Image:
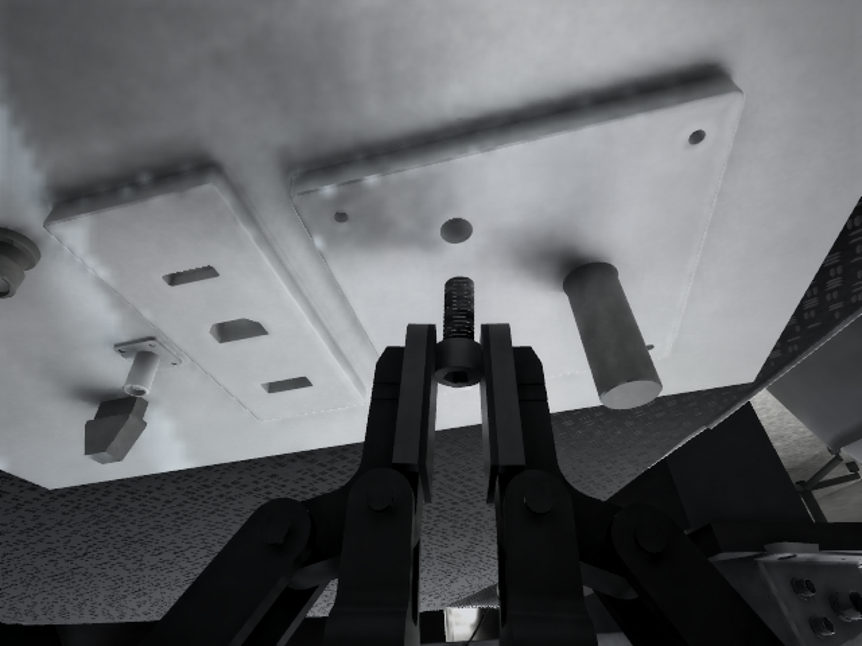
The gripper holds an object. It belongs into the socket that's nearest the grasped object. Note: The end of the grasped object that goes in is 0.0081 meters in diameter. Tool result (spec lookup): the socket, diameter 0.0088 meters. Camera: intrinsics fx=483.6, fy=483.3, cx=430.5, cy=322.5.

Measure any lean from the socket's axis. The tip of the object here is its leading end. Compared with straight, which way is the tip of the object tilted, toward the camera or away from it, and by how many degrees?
Toward the camera, 7°

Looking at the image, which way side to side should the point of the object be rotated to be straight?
Left

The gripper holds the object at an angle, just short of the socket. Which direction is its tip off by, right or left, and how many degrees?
Right, 7 degrees

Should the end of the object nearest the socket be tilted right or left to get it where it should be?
left

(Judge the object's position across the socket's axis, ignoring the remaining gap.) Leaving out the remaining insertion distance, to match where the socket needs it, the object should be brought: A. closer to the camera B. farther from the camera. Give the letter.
A

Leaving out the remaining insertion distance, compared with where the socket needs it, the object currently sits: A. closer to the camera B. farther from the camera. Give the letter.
B

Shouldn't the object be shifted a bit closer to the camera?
Yes

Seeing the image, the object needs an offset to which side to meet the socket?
The right
